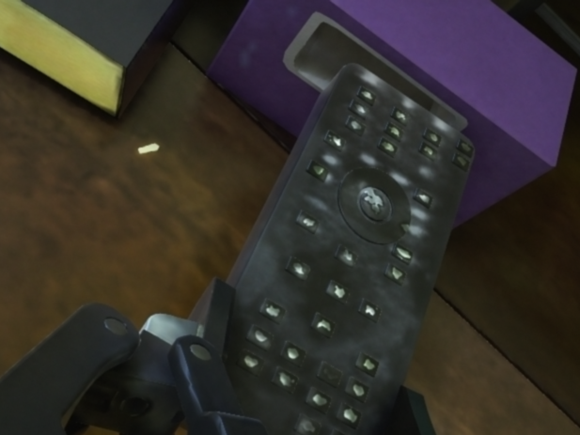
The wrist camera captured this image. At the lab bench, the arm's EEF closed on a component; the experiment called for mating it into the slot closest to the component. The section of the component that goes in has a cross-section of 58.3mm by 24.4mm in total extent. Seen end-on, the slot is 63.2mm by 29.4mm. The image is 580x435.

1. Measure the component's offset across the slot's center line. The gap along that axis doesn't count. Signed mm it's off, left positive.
-13.2 mm
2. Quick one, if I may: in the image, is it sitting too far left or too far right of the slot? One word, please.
right
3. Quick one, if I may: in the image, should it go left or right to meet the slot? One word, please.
left
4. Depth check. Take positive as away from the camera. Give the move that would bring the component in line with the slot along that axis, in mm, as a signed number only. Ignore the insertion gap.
+3.8
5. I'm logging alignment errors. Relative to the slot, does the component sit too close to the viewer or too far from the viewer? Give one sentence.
It sits too close to the viewer.
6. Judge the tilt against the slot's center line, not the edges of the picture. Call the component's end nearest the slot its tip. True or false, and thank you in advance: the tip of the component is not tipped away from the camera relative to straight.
True
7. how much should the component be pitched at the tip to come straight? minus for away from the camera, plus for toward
-2.5°
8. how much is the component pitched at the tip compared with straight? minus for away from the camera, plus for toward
+2.5°
